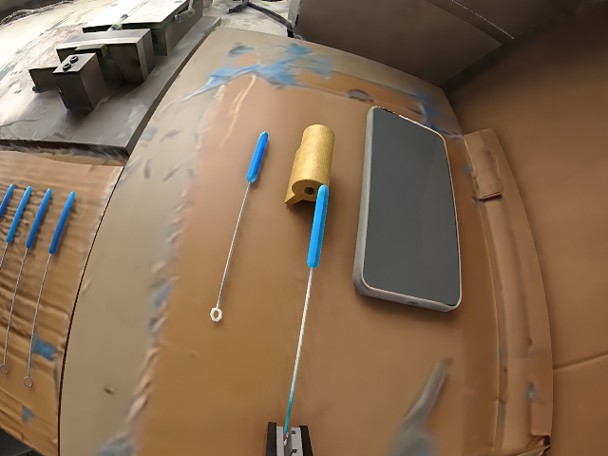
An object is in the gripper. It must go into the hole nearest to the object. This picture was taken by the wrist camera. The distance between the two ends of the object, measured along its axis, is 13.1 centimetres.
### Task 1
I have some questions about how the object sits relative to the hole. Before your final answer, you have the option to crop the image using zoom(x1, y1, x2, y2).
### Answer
zoom(270, 150, 370, 250)
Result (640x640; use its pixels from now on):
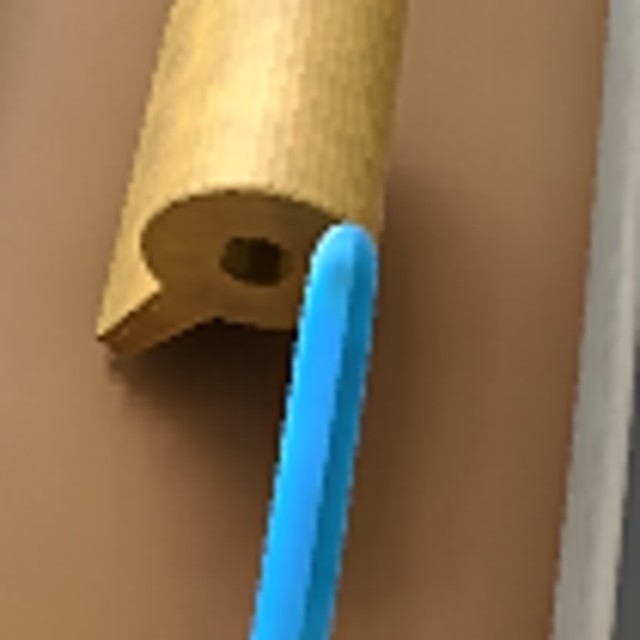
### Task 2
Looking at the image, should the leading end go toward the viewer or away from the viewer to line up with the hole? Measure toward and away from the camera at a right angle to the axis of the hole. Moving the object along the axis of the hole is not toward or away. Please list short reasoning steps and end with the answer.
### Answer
Leading end at (350, 232), hole at (255, 261)
Gap along the axis ≈ 1.4 mm
Pushed straight in, it lands at (351, 219)
Its miss has a component of 57.1 px toward the viewer
Scale that way ≈ 6.8 px/mm
Offset = 57.1 / 6.8 = 8.4 mm
Answer: away
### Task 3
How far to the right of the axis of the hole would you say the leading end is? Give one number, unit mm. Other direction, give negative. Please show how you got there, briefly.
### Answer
Leading end at (350, 232), hole at (255, 261)
Gap along the axis ≈ 1.4 mm
Pushed straight in, it lands at (351, 219)
Its miss has a component of 88.1 px to the right
Scale that way ≈ 11.67 px/mm
Offset = 88.1 / 11.67 = 7.5 mm
Answer: 7.5
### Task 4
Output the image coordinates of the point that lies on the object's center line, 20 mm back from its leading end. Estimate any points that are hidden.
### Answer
(318, 447)
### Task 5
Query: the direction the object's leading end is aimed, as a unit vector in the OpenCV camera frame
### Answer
[0.16, -0.91, 0.38]
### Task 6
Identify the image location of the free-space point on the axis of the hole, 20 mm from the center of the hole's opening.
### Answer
(221, 459)
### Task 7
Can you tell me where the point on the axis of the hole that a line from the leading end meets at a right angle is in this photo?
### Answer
(253, 274)
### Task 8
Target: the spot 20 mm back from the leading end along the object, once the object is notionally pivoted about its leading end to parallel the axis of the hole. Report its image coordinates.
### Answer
(321, 438)
